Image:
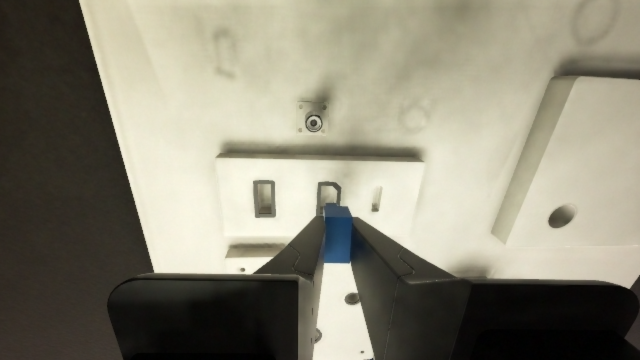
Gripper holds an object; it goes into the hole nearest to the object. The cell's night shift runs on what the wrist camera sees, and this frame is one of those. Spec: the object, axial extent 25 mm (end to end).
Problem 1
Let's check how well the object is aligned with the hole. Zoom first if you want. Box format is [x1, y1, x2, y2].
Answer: [270, 150, 390, 270]
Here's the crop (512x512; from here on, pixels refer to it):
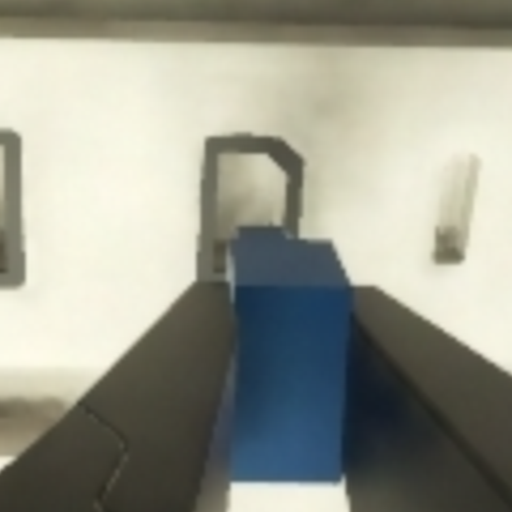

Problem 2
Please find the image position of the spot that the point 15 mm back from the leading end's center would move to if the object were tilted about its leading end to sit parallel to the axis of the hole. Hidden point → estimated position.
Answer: (287, 367)

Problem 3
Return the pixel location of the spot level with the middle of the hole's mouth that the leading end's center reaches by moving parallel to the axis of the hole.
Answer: (252, 228)

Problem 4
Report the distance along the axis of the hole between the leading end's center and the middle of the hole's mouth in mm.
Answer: 17 mm

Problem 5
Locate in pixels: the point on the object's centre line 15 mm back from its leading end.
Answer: (280, 344)

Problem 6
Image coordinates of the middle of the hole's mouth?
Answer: (250, 213)

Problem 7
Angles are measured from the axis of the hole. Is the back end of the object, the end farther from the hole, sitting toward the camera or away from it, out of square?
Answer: Toward the camera

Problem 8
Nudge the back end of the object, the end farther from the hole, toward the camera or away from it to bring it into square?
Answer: Away from it

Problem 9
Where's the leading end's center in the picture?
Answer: (269, 293)

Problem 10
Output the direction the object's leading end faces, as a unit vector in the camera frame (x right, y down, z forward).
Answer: [-0.02, -0.21, 0.98]

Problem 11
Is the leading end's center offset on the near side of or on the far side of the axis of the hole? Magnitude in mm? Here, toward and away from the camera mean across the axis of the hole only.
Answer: 2 mm to the far side
